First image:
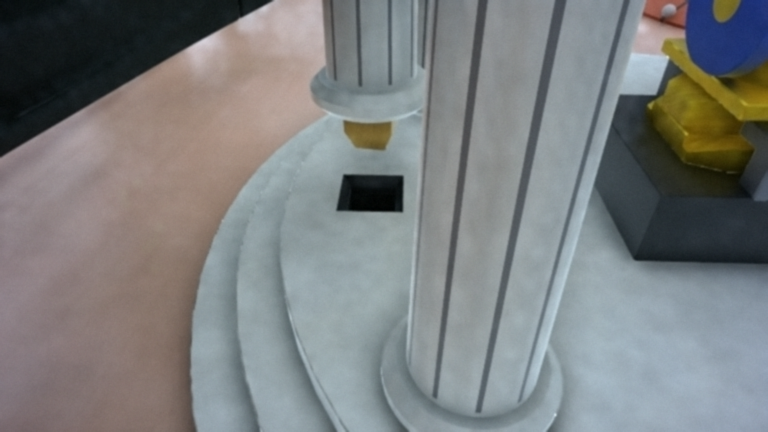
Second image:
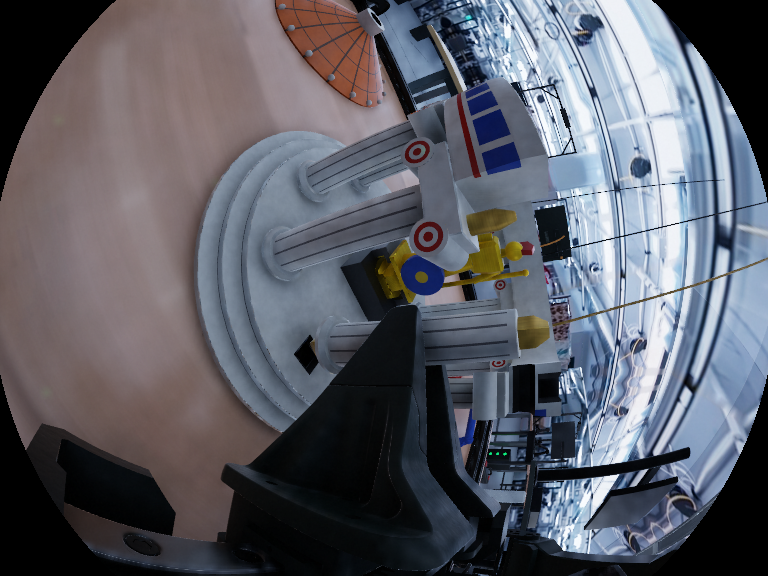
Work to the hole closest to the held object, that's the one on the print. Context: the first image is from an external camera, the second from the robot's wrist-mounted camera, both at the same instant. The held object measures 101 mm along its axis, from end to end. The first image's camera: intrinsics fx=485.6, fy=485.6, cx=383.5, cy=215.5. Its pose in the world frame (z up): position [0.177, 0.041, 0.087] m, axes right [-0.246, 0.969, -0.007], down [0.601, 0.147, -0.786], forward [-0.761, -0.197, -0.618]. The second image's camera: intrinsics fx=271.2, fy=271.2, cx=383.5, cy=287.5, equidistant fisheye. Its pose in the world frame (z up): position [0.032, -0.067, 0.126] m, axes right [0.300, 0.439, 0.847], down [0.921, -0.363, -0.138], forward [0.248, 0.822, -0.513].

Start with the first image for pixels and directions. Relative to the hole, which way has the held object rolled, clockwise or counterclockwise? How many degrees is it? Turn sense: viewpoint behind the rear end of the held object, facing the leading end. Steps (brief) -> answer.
Across its leading end, its midline runs from [356, 141] to [390, 144]
Matched to the hole, that would run from [355, 142] to [390, 142]
So it's rolled about 9° clockwise
Final answer: 9° clockwise
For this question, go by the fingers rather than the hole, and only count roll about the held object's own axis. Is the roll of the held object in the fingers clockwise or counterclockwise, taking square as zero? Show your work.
Across its leading end, its midline runs from [356, 141] to [390, 144]
Square in the fingers, that would run from [356, 145] to [389, 139]
So it's rolled about 29° clockwise
Final answer: clockwise
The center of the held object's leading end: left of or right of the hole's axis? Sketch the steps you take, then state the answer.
Leading end at [373, 142], hole at [371, 192]
Gap along the axis ≈ 9.8 mm
Pushed straight in, it lands at [373, 177]
Its miss has a component of 2.7 px right
Scale that way ≈ 4.08 px/mm
Offset = 2.7 / 4.08 = 0.7 mm
Final answer: right
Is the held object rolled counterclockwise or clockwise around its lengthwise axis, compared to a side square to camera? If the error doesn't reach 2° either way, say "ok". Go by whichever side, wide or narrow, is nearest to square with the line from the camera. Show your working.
Across its leading end, its midline runs from [356, 141] to [390, 144]
Square to the camera, that would run from [355, 142] to [390, 142]
So it's rolled about 13° clockwise
Final answer: clockwise
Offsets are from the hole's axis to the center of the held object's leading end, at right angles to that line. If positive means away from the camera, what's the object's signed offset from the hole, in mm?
+6.5 mm
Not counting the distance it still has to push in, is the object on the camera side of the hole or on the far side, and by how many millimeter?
On the far side, 6.5 mm.
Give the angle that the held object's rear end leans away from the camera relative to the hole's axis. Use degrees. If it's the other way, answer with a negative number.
0
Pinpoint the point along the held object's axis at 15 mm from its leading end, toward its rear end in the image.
[371, 82]
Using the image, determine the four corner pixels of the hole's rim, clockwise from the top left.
[344, 175], [401, 176], [401, 211], [338, 209]
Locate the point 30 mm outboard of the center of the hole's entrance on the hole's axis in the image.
[368, 70]
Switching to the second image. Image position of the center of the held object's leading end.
[316, 345]
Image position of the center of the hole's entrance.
[309, 354]
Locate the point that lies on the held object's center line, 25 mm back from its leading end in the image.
[356, 344]
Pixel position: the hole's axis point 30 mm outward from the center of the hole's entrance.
[354, 355]
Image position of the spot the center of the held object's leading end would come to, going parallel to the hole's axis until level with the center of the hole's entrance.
[303, 345]
